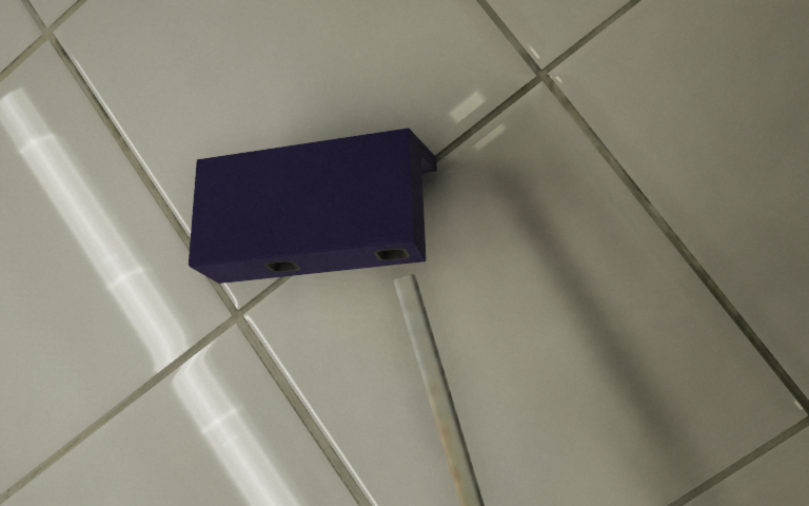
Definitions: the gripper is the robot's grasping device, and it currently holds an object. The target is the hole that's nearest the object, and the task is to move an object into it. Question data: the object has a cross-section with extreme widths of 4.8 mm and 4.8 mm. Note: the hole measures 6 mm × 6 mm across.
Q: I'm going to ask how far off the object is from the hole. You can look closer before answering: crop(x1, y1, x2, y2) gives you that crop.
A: crop(300, 210, 460, 370)
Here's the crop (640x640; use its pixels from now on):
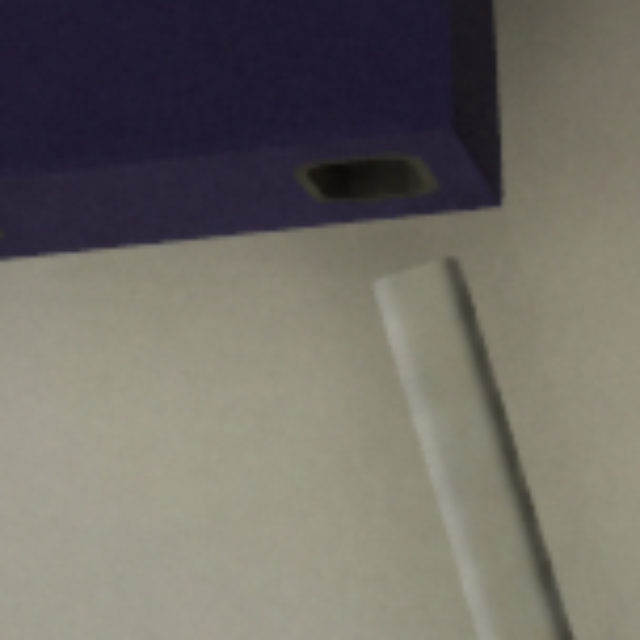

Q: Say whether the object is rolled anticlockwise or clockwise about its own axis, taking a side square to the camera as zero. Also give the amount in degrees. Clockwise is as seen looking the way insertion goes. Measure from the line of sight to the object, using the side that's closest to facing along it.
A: 5° anticlockwise

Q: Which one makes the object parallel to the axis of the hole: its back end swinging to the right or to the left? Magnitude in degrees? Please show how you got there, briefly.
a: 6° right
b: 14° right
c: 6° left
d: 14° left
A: Leading end at (417, 275)
10 mm back along its center line: (469, 449)
If it were straight, that would be at (424, 453)
The difference has a component of 45.8 px to the right
At about 18.53 px/mm, that's 45.8 / 18.53 = 2.5 mm
Its back end leans asin(2.5 / 10) = 14° that way, so its leading end points to the left
So: d

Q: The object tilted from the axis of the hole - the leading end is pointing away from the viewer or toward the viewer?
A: Toward

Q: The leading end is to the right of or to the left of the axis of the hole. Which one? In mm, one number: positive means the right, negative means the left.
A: 2.6

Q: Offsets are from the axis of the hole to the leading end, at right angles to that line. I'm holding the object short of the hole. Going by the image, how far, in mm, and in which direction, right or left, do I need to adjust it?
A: 2.6 mm, left

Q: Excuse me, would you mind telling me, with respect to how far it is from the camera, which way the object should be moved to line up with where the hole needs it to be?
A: Nearer the camera

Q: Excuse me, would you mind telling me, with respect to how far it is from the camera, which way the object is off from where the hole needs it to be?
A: Too far from the camera

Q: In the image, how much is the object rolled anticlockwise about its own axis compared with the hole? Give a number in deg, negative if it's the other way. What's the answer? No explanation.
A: -3

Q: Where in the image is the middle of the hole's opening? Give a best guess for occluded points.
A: (366, 179)

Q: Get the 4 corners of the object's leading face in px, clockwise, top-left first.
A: (369, 281), (453, 254), (464, 270), (383, 296)

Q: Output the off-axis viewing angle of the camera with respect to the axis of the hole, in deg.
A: 71

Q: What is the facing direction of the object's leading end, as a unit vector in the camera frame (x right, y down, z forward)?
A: [-0.28, -0.93, 0.25]

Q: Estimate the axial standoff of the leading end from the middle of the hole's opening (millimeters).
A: 5.1

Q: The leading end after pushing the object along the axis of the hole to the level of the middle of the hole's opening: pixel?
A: (414, 188)

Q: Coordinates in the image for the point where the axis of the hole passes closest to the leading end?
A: (369, 267)

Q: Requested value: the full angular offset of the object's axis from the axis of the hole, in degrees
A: 15
